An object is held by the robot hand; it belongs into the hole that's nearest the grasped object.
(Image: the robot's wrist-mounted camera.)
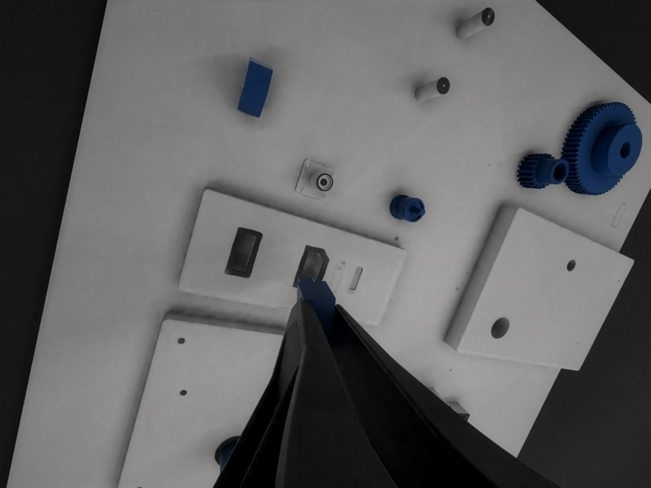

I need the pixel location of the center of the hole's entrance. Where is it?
(312, 269)

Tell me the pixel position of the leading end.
(306, 294)

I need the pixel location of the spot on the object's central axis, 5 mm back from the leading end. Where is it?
(308, 299)

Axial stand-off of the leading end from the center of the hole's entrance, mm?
23.3 mm

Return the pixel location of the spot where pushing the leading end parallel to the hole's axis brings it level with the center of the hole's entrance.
(294, 276)

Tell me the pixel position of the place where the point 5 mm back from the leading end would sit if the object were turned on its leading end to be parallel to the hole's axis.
(309, 298)

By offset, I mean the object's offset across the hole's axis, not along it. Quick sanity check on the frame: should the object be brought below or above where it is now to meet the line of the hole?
Above

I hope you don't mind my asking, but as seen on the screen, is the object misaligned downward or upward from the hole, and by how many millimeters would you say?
Downward, 3.2 mm

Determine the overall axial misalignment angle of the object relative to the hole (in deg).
5°
